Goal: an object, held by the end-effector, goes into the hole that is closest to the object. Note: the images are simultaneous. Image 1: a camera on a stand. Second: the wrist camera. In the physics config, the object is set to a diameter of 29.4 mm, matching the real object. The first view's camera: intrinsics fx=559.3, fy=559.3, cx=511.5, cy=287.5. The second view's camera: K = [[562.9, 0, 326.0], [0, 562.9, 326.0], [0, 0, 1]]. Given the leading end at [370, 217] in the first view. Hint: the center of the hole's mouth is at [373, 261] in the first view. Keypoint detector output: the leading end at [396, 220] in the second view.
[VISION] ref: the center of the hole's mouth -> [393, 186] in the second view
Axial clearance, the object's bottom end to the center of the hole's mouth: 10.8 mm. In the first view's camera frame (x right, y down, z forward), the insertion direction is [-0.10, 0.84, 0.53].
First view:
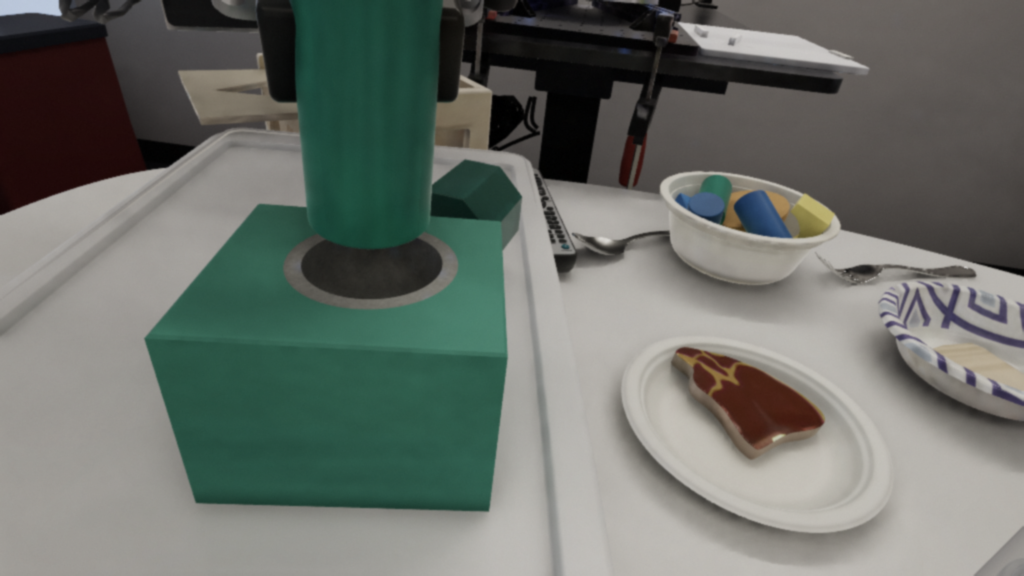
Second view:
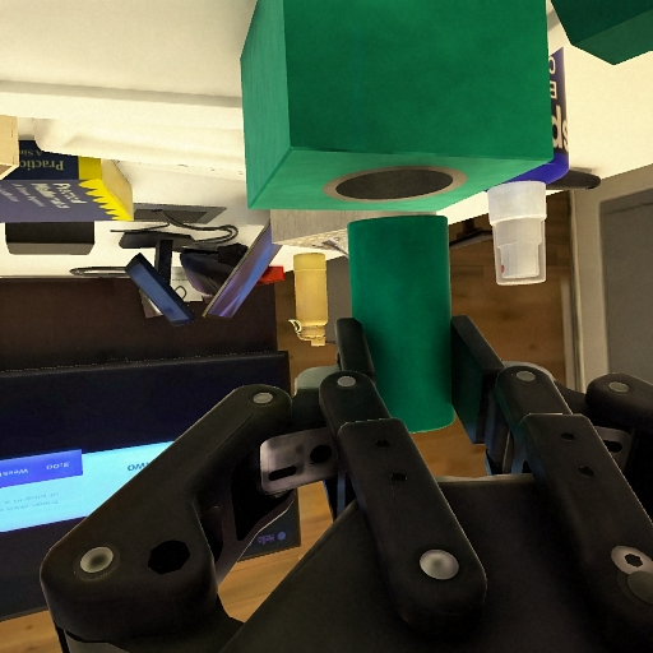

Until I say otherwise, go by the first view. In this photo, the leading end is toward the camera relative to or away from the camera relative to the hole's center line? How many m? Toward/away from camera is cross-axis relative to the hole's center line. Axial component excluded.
0.0032 m away
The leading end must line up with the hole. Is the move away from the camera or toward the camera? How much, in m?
0.0032 m toward
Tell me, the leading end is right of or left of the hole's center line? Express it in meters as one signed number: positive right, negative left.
-0.0004
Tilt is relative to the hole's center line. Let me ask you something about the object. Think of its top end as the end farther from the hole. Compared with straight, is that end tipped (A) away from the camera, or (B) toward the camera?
B
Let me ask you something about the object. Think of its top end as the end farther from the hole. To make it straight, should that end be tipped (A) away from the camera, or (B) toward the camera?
A
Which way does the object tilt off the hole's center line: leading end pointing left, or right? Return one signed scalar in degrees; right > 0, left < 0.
-1
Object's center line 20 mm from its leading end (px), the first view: [369, 141]
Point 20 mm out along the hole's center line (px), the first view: [370, 187]
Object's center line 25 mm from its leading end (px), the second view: [400, 305]
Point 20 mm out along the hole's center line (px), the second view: [397, 253]
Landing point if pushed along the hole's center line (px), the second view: [394, 183]
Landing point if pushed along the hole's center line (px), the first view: [371, 255]
